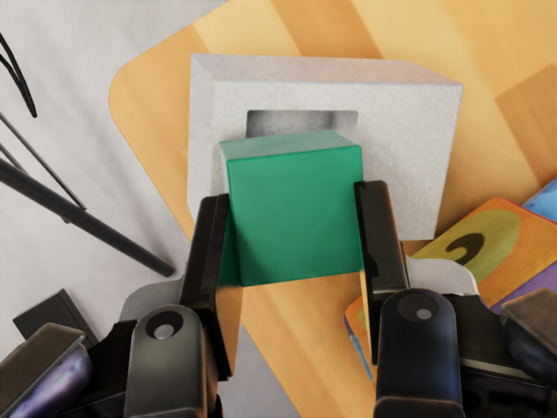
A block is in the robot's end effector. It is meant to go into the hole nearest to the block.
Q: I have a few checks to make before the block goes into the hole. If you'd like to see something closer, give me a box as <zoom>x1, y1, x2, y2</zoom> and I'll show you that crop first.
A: <zoom>150, 80, 400, 330</zoom>
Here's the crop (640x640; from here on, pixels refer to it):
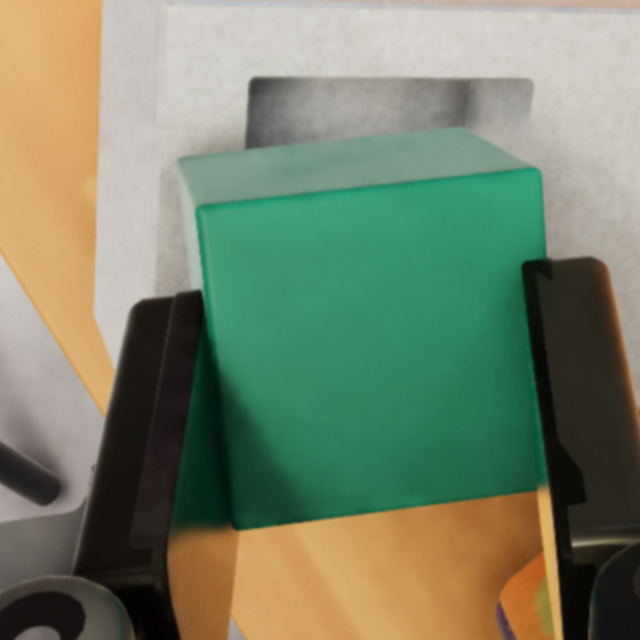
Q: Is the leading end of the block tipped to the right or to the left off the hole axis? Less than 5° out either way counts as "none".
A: right
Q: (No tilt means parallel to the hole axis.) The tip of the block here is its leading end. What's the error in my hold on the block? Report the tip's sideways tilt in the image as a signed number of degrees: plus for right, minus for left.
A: 8°
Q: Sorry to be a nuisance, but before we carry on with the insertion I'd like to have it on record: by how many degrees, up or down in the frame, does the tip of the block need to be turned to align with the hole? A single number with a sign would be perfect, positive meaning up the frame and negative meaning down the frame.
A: +11°
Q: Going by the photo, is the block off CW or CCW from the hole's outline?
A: It's off 8° CCW.
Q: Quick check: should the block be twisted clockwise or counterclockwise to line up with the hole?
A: clockwise
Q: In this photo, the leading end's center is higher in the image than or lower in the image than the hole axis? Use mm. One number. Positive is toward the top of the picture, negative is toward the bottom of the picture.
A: -4.2
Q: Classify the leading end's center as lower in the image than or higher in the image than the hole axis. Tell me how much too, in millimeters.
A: 4.2 mm lower
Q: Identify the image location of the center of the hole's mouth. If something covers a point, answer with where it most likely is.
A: (382, 217)
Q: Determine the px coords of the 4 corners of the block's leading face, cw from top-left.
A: (175, 156), (466, 124), (484, 396), (206, 432)
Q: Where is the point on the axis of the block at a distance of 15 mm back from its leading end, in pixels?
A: (357, 313)
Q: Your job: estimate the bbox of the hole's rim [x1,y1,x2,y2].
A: [231, 76, 535, 353]
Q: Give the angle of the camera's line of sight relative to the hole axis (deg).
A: 27
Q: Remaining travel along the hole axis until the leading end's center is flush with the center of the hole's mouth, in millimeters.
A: 5.5 mm
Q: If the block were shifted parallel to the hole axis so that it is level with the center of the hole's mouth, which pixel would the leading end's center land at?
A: (320, 260)
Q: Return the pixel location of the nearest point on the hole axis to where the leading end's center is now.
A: (398, 235)
